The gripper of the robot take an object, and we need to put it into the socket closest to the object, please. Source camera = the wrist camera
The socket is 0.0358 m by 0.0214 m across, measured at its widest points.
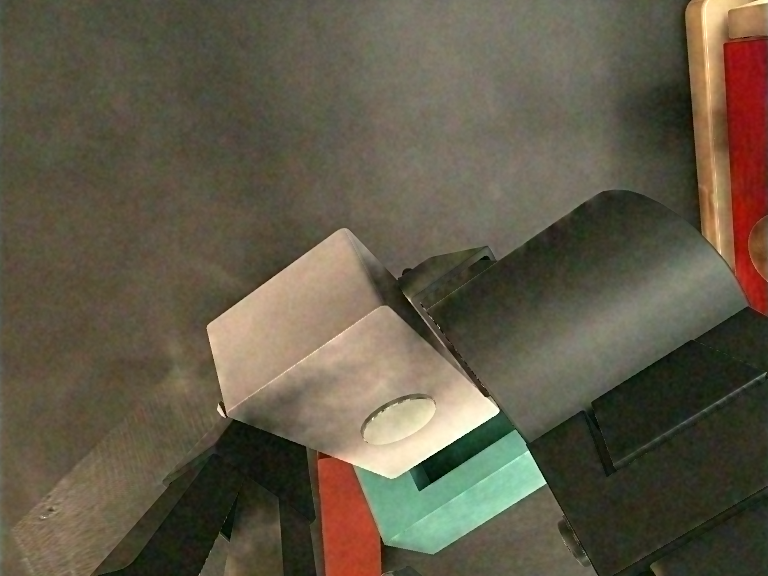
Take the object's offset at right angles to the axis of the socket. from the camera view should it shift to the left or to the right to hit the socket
to the left
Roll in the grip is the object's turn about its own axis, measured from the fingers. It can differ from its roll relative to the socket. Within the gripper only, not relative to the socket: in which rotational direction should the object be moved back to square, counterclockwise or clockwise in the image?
Counterclockwise
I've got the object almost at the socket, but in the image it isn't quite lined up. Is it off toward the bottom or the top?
bottom
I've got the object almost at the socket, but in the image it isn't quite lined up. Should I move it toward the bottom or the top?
top
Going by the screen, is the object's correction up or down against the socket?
The correction is up on the screen.
